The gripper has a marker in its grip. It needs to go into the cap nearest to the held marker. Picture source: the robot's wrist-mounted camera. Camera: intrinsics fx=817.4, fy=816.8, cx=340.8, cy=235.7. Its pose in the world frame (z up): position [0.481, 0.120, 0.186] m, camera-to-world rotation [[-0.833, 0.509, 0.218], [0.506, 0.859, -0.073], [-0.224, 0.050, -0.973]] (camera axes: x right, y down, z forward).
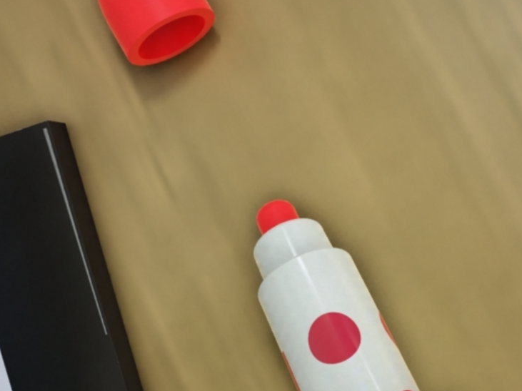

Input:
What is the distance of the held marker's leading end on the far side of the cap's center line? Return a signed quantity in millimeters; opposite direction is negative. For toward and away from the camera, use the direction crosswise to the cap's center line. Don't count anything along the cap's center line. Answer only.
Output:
-0.2

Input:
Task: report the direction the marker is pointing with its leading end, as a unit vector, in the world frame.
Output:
[0.04, -0.91, -0.41]

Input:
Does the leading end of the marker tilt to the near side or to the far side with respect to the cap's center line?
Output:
far side

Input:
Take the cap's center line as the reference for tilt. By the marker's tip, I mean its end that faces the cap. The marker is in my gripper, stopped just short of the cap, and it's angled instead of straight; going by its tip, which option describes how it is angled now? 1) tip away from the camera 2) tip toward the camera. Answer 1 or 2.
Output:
1

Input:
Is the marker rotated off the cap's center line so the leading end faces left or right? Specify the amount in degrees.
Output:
4° right

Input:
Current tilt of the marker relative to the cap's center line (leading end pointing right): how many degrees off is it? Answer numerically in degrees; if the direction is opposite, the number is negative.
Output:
4

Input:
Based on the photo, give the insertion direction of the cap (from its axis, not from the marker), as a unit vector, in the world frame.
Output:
[0.00, -1.00, 0.00]
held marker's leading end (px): [271, 207]
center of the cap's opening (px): [172, 37]
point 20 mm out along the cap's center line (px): [227, 132]
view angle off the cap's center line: 68°
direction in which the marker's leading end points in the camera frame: [-0.40, -0.78, 0.47]
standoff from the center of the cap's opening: 35.7 mm
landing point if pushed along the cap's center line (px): [171, 37]
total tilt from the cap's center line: 24°
